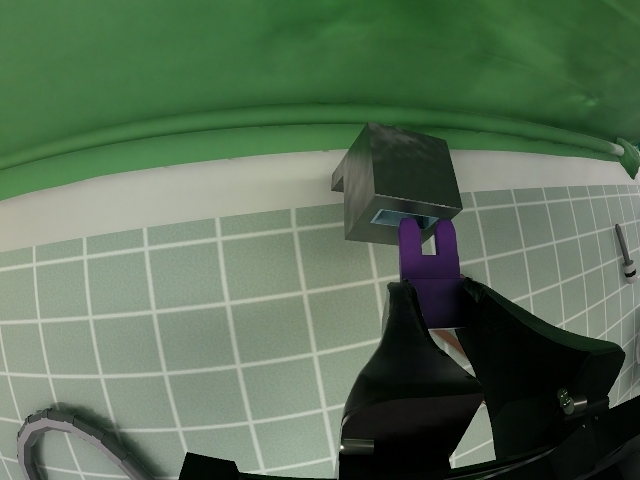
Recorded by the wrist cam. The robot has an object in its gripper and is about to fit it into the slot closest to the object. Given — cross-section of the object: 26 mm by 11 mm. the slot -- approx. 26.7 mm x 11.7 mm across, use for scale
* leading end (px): (426, 219)
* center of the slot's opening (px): (405, 220)
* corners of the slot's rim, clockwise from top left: (382, 210), (436, 218), (424, 229), (372, 222)
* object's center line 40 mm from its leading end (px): (432, 312)
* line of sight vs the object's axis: 68°
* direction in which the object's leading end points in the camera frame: [0.03, -0.94, 0.33]
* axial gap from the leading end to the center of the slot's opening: 2.2 mm
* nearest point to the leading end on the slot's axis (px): (405, 224)
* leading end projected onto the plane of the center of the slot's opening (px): (425, 215)

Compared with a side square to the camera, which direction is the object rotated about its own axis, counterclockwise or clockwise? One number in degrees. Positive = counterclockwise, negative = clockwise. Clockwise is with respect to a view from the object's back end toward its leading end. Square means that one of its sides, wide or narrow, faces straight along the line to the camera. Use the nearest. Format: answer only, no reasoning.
-19

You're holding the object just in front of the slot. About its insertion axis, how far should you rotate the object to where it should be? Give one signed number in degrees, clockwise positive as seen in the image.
+12°

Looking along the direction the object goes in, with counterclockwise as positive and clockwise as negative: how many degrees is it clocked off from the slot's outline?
12°

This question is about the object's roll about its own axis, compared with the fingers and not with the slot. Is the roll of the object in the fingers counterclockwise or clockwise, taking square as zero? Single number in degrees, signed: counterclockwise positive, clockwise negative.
2

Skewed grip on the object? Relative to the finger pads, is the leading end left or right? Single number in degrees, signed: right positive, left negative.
0

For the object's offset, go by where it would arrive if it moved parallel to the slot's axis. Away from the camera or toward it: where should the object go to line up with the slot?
Away from it

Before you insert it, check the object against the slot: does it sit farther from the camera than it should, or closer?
Closer

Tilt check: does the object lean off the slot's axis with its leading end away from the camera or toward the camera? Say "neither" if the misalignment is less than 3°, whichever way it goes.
toward

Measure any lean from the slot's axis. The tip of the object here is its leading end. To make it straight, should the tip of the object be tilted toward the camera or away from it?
The tip should be tilted 5° away from the camera.

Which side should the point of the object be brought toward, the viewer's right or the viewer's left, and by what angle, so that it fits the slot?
The viewer's left, 2°

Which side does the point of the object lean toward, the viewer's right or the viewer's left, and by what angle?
The viewer's right, 2°
